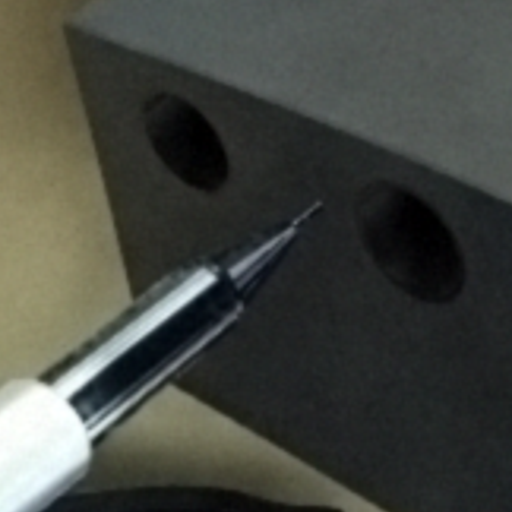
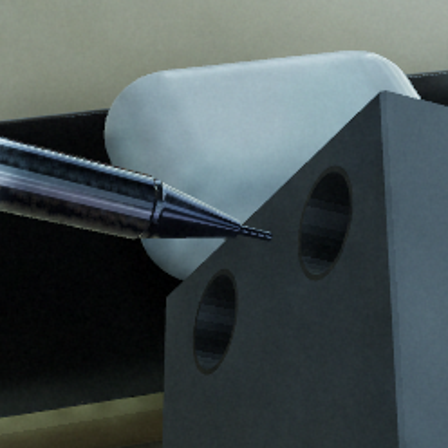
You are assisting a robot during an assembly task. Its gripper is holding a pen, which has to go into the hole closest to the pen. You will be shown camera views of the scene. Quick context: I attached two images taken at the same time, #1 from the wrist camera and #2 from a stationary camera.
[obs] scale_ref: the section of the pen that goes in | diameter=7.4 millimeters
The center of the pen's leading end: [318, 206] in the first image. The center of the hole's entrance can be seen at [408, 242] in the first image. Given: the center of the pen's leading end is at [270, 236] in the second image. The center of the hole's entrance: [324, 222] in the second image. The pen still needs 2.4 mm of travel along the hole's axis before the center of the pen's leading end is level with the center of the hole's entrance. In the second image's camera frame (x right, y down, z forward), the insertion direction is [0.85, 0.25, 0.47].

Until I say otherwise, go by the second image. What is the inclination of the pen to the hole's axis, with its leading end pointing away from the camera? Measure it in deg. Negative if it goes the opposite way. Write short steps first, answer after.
Leading end at [270, 236]
30 mm back along its center line: [12, 176]
If it were straight, that would be at [9, 183]
The difference has a component of 1.5 px nearer to the camera
At about 2.62 px/mm, that's 1.5 / 2.62 = 0.6 mm
Its rear end leans asin(0.6 / 30) = 1° that way, so its leading end points further from the camera
So: 1
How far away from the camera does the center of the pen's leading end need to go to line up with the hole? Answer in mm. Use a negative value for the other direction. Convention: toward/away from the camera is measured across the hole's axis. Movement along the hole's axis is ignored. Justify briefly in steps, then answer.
The second image: leading end at [270, 236], hole at [324, 222]
The first image: leading end at [318, 206], hole at [408, 242]
Let g be the gap along the axis, d the offset away from the second image's camera, and s the offset downward in the second image
s ≈ 2.7 mm
In the second image it looks 5.6 mm out along the axis: 0.9 g + 0.43 d = 5.6
In the first image it looks -7.6 mm across the axis (down is positive): -0.99 d + 0.16 s = -7.6
Solving: g = 2.3 mm, d = 8.1 mm
So: -8.1
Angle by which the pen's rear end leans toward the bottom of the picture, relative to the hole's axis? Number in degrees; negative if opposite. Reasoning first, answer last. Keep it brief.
Leading end at [270, 236]
30 mm back along its center line: [12, 176]
If it were straight, that would be at [9, 183]
The difference has a component of 6.7 px toward the top of the picture
At about 9.82 px/mm, that's 6.7 / 9.82 = 0.7 mm
Its rear end leans asin(0.7 / 30) = 1° that way, so its leading end points toward the bottom of the picture
So: -1
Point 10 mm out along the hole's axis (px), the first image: [338, 301]
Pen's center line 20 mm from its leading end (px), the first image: [173, 326]
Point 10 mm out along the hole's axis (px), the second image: [240, 204]
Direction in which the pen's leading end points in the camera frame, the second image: [0.83, 0.27, 0.48]
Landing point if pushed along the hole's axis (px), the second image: [288, 240]
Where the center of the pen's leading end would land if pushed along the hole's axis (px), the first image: [334, 193]
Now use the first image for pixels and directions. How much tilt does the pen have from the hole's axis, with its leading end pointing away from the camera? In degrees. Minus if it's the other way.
1
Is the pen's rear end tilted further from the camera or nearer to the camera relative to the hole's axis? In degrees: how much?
1° nearer
